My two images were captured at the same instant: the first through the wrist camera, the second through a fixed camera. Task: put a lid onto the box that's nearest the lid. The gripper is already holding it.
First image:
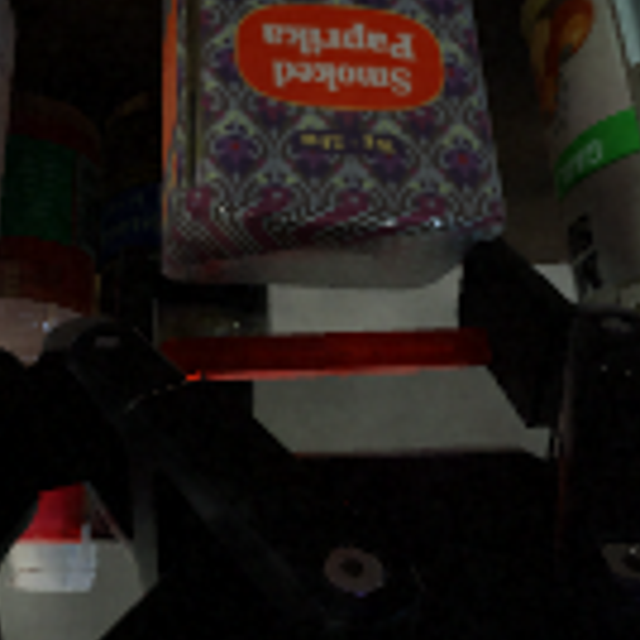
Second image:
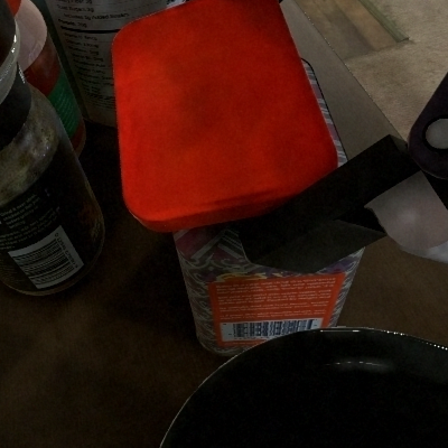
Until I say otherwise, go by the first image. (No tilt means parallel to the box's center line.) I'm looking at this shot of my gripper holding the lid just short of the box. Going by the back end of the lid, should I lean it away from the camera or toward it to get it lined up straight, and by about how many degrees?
Toward the camera, 11°
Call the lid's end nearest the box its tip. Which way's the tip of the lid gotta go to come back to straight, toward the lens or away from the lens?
Away
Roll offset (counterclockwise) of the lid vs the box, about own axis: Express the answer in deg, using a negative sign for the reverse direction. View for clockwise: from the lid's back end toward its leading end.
0
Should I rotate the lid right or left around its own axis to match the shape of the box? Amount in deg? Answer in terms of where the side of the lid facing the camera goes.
0°
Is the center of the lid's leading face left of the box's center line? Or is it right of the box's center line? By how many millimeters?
4.1 mm left
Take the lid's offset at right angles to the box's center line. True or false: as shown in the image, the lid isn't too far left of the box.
False
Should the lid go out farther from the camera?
No
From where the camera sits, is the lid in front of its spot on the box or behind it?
behind
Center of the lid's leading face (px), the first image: (306, 341)
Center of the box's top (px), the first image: (320, 251)
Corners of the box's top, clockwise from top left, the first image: (178, 200), (522, 214), (428, 291), (160, 281)
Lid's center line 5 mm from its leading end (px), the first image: (307, 365)
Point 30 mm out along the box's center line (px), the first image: (330, 398)
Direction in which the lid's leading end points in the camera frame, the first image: [-0.04, -0.98, 0.19]
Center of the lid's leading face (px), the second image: (209, 104)
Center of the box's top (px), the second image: (248, 145)
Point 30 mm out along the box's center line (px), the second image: (247, 64)
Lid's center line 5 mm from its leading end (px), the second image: (204, 93)
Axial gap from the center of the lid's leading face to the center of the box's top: 16.6 mm
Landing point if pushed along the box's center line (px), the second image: (213, 144)
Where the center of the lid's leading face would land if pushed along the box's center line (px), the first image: (301, 266)
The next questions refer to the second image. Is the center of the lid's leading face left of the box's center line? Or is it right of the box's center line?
Left
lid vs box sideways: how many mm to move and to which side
8.9 mm, right
